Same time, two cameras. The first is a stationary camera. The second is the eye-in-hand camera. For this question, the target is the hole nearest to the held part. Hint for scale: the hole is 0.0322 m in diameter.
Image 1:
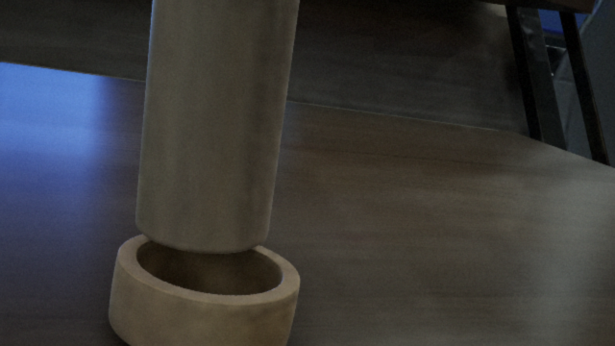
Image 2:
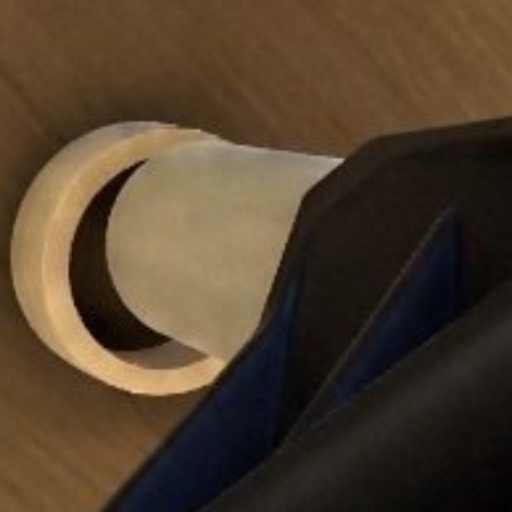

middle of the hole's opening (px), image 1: (211, 262)
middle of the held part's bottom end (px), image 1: (202, 227)
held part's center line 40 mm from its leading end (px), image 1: (222, 48)
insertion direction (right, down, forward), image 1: [-0.20, 0.95, 0.22]
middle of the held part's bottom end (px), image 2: (200, 240)
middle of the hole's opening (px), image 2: (173, 263)
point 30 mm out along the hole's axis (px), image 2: (264, 296)
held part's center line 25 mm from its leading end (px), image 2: (267, 261)
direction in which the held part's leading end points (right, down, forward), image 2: [-0.44, -0.09, 0.89]
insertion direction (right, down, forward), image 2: [-0.51, -0.12, 0.85]
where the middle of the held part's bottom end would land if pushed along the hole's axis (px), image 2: (181, 234)
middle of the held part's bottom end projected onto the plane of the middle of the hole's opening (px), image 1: (197, 255)

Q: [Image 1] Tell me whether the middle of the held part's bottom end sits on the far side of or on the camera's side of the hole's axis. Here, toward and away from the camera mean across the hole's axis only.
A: far side

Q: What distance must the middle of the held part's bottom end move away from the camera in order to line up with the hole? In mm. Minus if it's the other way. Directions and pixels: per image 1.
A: -3.0

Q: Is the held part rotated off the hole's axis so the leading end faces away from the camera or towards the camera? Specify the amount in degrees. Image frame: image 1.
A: away, 3.1 degrees

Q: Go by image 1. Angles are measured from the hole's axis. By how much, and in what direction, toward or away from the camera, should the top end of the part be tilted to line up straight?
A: 3.1° away from the camera

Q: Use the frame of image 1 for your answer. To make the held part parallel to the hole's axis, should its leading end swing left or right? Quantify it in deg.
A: left, 3.4 degrees

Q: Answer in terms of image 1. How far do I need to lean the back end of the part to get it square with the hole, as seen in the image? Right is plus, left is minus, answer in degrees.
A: 3.4°

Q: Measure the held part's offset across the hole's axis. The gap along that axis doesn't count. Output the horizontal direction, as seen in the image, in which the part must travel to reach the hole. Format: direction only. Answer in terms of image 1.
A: right

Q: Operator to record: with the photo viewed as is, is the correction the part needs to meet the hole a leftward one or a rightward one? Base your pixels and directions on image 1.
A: Rightward

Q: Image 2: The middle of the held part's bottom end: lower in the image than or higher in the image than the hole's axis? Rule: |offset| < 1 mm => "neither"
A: higher

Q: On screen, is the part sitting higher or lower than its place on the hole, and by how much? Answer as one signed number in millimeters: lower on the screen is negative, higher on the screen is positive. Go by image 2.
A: +4.5 mm
